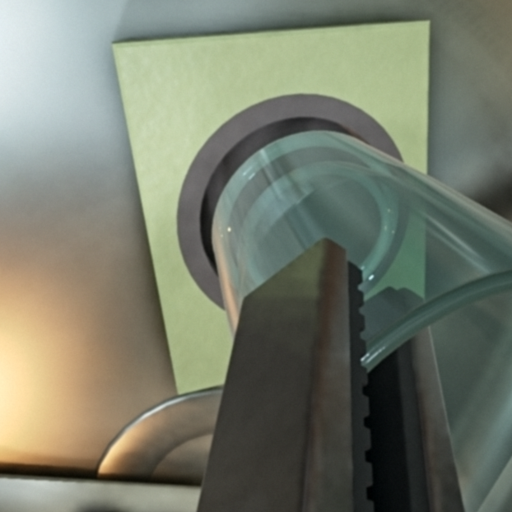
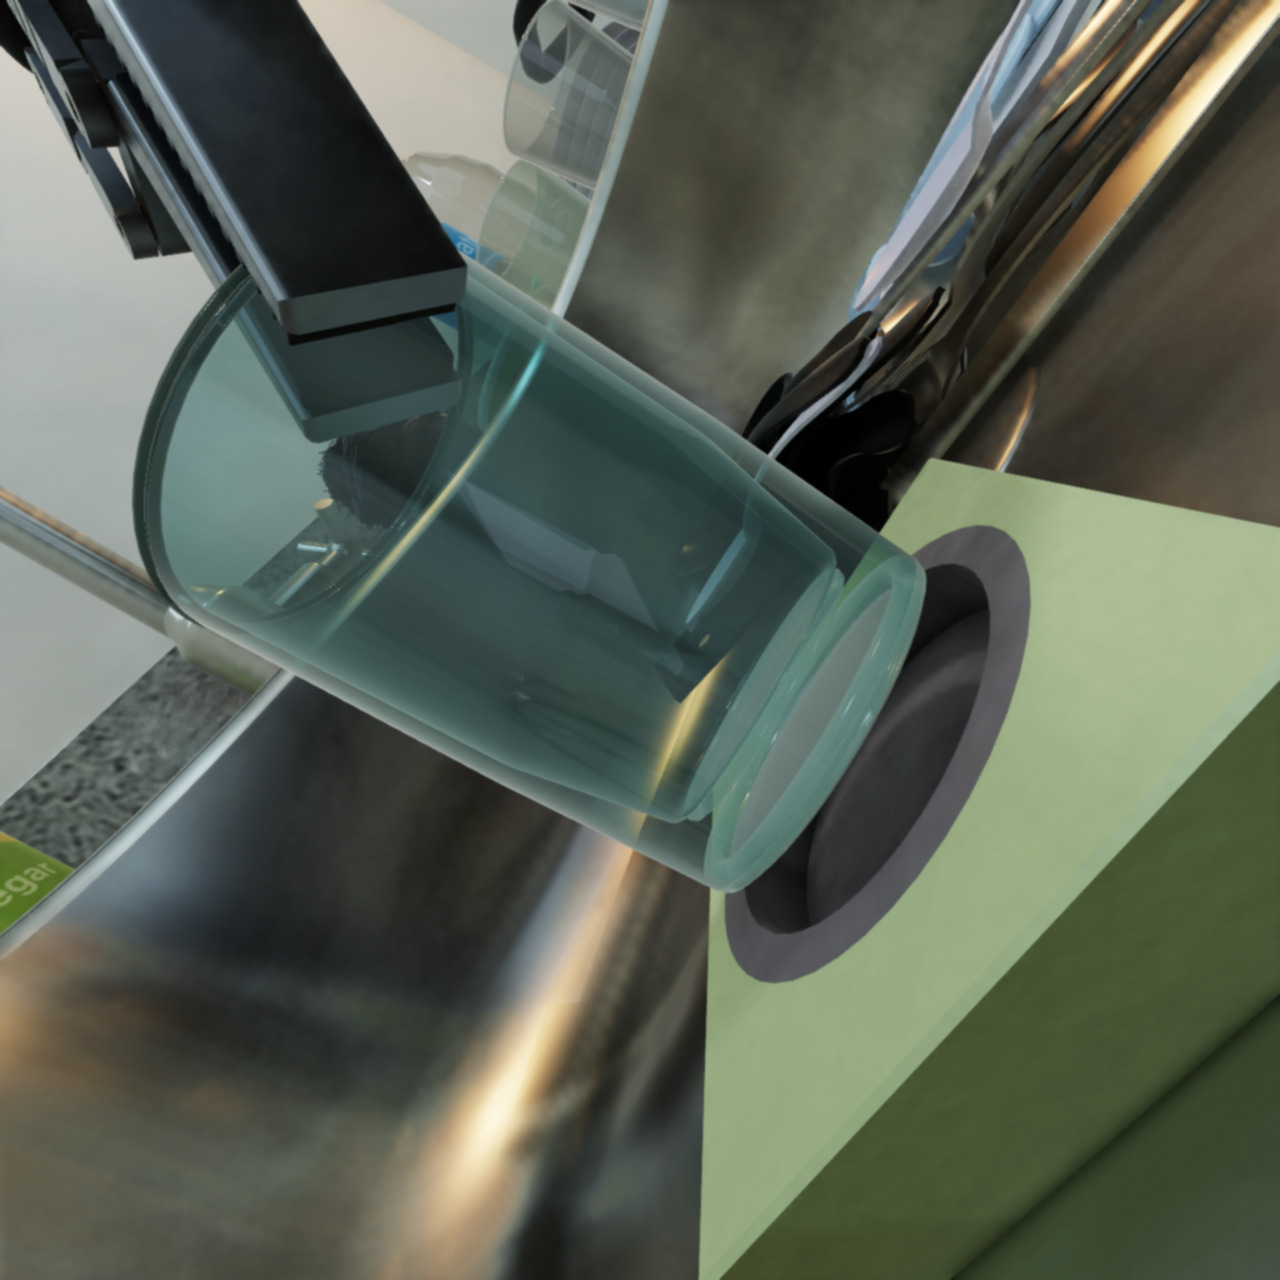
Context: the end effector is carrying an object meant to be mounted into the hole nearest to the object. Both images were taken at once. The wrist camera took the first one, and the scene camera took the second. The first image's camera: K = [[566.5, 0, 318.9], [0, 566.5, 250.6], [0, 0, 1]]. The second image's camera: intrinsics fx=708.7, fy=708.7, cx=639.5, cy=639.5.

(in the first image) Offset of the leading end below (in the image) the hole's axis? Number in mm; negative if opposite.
-0.1

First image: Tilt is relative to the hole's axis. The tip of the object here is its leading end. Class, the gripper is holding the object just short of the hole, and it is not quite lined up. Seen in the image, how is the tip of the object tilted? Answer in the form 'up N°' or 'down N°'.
up 8°

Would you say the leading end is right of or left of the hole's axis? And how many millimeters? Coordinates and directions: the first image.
Right, 0.5 mm
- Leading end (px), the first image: (307, 223)
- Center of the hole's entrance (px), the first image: (301, 218)
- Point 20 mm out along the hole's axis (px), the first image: (322, 240)
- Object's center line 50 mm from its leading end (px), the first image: (377, 316)
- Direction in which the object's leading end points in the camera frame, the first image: [-0.34, -0.47, 0.81]
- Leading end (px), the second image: (819, 728)
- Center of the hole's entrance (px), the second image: (846, 739)
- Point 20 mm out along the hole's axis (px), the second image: (735, 677)
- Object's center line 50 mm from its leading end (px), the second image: (547, 566)
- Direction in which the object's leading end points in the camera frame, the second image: [0.86, 0.51, -0.08]
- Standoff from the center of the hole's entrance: 4.6 mm
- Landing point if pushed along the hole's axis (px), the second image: (844, 741)
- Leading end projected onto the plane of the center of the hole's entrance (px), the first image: (302, 218)

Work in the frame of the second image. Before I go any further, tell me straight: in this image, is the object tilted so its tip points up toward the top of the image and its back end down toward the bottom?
No

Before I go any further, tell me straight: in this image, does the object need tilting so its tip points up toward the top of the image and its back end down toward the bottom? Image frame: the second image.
Yes
